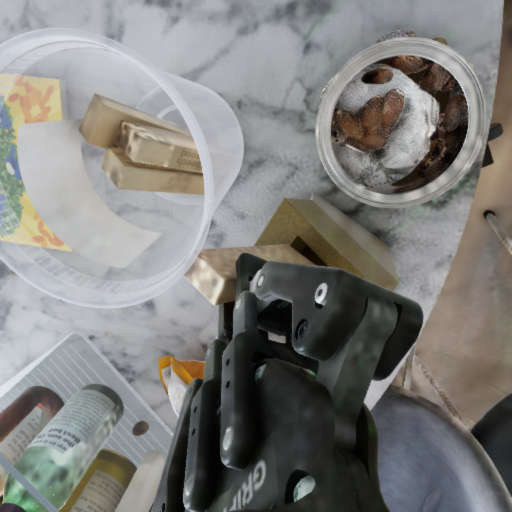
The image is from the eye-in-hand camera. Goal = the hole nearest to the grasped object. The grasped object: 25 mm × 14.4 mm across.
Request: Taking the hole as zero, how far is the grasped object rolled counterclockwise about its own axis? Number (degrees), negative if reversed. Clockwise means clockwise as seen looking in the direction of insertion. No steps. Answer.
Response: 10
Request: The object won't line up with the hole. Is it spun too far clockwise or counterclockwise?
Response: It's spun 10° too far counterclockwise.
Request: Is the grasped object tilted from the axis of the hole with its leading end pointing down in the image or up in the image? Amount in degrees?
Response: 0 deg
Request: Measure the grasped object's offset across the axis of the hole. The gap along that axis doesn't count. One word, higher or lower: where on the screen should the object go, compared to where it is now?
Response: higher
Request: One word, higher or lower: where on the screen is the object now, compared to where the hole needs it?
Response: lower
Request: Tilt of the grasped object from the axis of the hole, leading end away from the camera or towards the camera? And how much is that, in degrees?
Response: 0 deg
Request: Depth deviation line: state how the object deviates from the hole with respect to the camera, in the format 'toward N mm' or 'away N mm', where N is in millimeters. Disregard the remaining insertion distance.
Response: away 2 mm
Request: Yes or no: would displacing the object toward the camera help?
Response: Yes
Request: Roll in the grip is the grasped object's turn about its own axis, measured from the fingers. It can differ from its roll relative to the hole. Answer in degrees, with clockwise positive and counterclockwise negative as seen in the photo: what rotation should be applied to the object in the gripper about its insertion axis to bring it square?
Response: +8°
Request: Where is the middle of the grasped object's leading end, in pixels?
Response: x=297, y=265
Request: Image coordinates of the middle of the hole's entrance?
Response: x=304, y=261
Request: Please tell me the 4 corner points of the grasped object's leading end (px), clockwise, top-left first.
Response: x=287, y=243, x=318, y=266, x=307, y=287, x=277, y=264
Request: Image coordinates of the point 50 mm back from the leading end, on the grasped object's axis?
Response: x=238, y=272
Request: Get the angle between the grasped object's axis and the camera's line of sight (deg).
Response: 36 deg
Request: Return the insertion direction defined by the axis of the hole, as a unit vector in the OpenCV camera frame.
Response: [0.65, -0.06, 0.76]
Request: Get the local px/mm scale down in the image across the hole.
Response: 1.7
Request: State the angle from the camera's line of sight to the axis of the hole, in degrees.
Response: 34 deg
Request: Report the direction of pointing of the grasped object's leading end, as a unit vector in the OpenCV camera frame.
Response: [0.65, -0.06, 0.76]
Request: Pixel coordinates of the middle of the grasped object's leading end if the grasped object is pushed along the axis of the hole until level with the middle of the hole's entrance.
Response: x=302, y=264
